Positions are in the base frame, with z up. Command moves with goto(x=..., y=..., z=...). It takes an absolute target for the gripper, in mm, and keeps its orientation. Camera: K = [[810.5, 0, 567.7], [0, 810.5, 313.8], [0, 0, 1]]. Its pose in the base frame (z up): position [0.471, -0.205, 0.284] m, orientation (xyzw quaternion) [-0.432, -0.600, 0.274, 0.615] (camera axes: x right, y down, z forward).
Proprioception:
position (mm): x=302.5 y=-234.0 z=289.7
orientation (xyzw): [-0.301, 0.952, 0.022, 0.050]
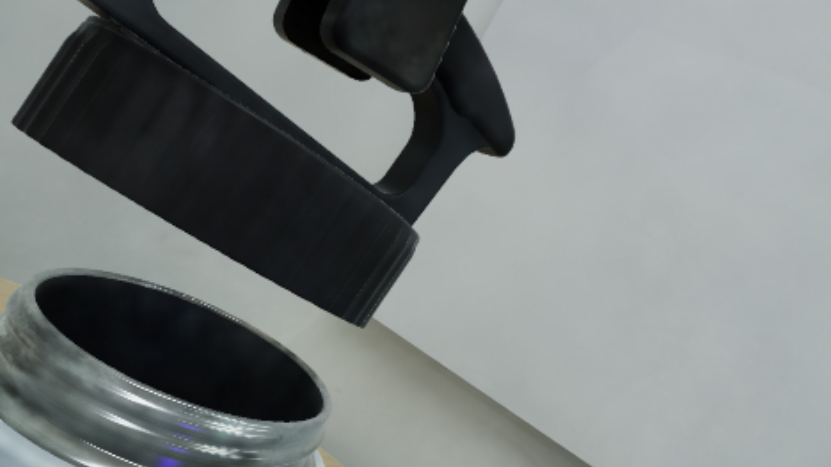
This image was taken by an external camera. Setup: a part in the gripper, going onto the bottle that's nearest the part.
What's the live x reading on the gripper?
302.5 mm
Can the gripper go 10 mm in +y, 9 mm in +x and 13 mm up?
goto(x=311.5, y=-224.0, z=302.7)
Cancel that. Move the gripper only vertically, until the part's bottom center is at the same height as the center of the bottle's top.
goto(x=302.5, y=-234.0, z=270.6)
